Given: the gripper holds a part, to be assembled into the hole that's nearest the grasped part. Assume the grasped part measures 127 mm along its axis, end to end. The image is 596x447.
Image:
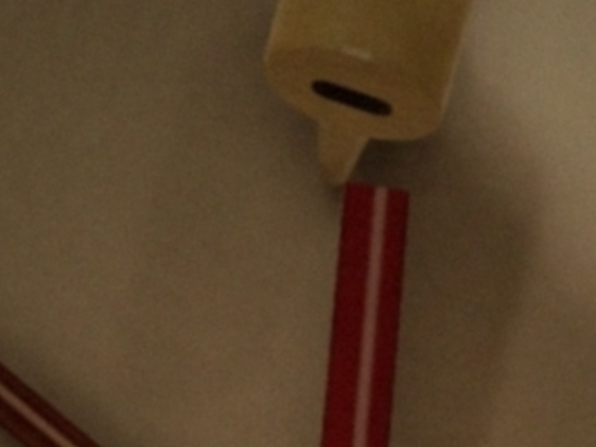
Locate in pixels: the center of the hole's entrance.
(351, 98)

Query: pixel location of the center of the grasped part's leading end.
(376, 190)

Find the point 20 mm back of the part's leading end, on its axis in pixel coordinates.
(358, 406)

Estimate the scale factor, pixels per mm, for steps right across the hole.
10.2

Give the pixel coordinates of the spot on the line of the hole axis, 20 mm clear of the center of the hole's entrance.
(300, 293)

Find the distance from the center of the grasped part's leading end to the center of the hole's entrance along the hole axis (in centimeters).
1.03 cm

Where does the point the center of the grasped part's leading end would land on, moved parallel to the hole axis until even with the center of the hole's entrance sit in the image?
(406, 79)

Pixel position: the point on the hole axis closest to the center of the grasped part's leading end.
(325, 199)

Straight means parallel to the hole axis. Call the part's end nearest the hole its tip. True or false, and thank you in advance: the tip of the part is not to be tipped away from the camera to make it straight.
True

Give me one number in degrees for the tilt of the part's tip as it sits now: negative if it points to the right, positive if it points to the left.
+9°

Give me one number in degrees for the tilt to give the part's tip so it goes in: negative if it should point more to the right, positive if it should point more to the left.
-9°

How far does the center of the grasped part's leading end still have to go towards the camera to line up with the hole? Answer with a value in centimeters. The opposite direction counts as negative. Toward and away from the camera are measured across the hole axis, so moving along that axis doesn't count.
-0.77

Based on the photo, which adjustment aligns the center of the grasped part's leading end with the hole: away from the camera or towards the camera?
Away
